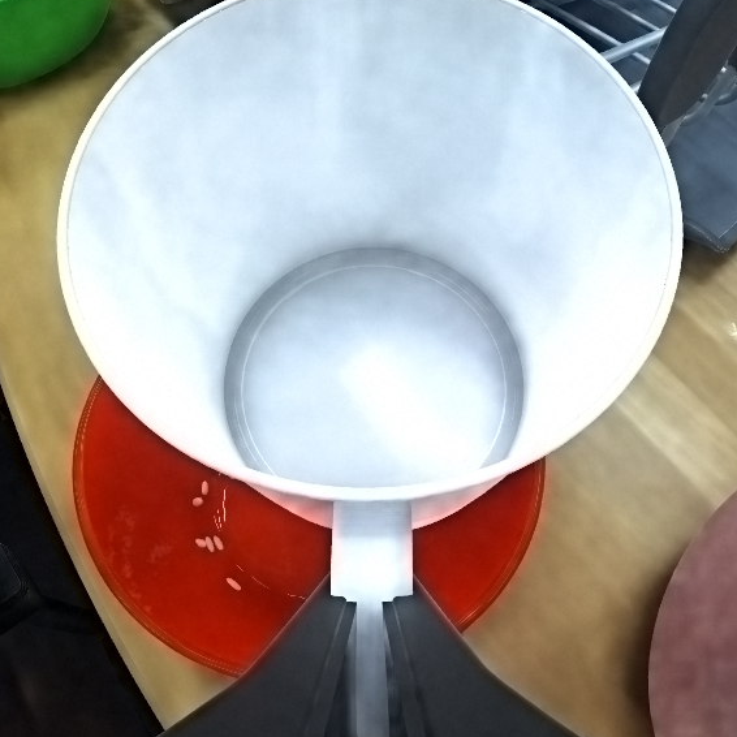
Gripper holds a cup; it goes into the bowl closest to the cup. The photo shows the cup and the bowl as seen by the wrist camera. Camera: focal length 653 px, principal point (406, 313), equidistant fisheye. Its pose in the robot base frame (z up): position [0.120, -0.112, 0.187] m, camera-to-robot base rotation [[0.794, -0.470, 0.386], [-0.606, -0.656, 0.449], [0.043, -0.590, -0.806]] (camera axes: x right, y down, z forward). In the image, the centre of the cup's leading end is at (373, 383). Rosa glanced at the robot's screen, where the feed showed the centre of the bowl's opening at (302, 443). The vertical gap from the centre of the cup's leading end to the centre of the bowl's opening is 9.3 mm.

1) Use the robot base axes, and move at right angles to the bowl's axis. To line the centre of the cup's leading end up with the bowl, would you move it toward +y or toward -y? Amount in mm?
+y, 1.1 mm

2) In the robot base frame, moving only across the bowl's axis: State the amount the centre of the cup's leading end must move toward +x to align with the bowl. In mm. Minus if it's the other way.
-19.2

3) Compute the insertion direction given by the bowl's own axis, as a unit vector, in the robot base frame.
[0.00, 0.00, -1.00]

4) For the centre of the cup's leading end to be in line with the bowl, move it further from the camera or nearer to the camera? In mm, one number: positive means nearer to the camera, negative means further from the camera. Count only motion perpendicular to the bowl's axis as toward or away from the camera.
8.4

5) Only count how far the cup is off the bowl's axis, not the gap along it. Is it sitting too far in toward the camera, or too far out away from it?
Too far out away from it

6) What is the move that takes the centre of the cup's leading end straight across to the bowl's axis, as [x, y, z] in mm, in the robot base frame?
[-19.2, 1.1, 0.0]

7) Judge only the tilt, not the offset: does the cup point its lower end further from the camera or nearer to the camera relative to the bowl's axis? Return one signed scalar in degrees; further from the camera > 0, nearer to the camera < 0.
12.3

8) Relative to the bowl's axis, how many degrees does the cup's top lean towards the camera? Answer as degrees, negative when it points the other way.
12.3

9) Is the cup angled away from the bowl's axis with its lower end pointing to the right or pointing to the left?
Right

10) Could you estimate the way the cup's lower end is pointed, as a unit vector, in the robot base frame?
[0.13, 0.17, -0.98]

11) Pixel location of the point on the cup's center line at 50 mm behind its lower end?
(370, 283)

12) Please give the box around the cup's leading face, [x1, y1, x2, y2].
[229, 255, 518, 530]

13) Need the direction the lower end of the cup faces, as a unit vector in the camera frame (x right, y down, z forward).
[-0.04, 0.40, 0.91]

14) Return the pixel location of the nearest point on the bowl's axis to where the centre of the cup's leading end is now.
(298, 425)

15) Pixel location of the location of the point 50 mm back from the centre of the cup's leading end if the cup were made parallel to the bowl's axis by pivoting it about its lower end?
(374, 226)

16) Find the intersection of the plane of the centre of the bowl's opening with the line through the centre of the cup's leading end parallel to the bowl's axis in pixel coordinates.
(373, 403)
